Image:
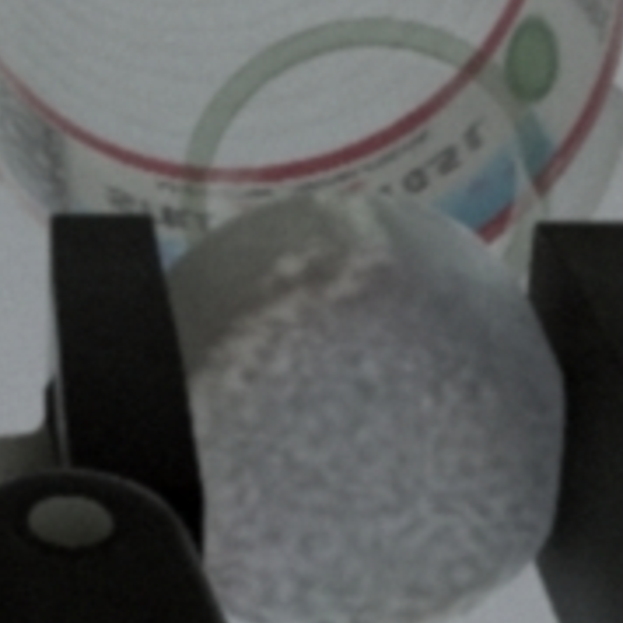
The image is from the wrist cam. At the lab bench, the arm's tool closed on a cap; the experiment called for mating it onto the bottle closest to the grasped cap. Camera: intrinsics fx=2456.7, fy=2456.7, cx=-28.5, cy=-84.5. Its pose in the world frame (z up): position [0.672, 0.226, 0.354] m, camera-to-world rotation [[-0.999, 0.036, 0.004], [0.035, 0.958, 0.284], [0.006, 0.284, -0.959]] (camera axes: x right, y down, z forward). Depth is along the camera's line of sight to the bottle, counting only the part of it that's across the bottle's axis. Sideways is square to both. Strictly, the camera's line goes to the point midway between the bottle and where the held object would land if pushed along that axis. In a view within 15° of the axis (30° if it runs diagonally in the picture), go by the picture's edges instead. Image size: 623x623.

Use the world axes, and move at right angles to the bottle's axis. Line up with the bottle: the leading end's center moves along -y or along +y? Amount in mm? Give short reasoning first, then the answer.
Move right ≈ 6.8 mm, along [-0.95, -0.32, 0.00]
Move farther from the camera ≈ -2.5 mm, along [-0.32, 0.95, 0.00]
y: 6.8 × -0.32 + -2.5 × 0.95 = -4.6 mm
Final answer: -y, 4.6 mm
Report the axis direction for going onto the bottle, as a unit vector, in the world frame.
[0.00, 0.00, -1.00]
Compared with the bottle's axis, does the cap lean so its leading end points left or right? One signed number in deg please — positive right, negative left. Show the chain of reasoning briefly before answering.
Leading end at (331, 382)
10 mm back along its center line: (355, 454)
If it were straight, that would be at (354, 456)
The difference has a component of 1.7 px right
At about 15.81 px/mm, that's 1.7 / 15.81 = 0.1 mm
Its back end leans asin(0.1 / 10) = 1° that way, so its leading end points left
Final answer: -1
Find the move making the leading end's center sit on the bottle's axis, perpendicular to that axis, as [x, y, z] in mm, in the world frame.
[-5.6, -4.5, 0.0]
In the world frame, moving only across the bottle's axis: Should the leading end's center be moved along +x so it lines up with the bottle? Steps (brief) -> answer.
Move right ≈ 6.8 mm, along [-0.95, -0.32, 0.00]
Move farther from the camera ≈ -2.5 mm, along [-0.32, 0.95, 0.00]
x: 6.8 × -0.95 + -2.5 × -0.32 = -5.7 mm
Final answer: No
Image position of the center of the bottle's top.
(389, 254)
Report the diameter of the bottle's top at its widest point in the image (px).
319 px
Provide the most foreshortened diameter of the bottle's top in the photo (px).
286 px
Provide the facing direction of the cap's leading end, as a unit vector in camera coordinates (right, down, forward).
[-0.01, -0.27, 0.96]
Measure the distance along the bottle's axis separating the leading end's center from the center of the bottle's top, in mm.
10.3 mm
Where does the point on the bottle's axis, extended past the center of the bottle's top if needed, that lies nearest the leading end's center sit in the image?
(415, 318)
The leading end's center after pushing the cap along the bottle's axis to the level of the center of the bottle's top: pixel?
(310, 315)
